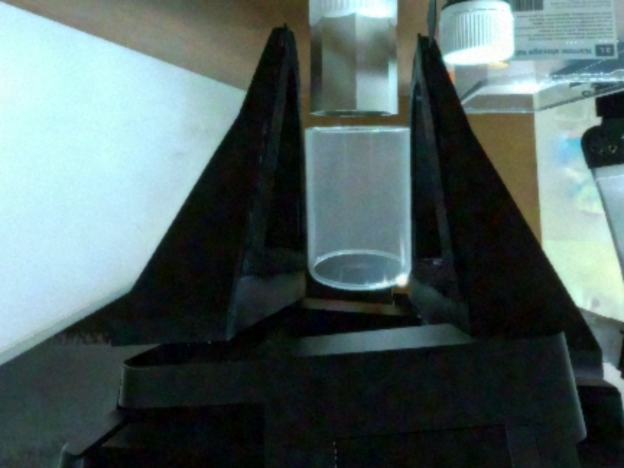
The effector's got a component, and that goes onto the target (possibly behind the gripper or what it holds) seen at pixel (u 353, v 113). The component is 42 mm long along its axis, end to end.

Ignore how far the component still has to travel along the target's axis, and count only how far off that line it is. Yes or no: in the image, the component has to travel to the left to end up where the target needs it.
Yes

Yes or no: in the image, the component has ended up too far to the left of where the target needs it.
No

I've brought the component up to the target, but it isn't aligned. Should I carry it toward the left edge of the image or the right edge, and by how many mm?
The left edge, 1 mm

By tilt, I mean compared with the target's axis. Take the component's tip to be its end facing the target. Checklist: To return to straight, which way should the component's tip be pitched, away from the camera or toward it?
The tip should be pitched 4° away from the camera.
